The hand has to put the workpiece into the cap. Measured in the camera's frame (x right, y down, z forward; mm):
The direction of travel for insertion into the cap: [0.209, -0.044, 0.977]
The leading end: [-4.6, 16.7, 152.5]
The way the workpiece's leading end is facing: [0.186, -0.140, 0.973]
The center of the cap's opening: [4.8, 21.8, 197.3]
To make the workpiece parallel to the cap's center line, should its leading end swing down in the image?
yes
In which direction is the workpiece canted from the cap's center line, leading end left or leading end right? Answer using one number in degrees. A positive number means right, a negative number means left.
-1
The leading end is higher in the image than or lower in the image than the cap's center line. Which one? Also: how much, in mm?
higher, 7.0 mm
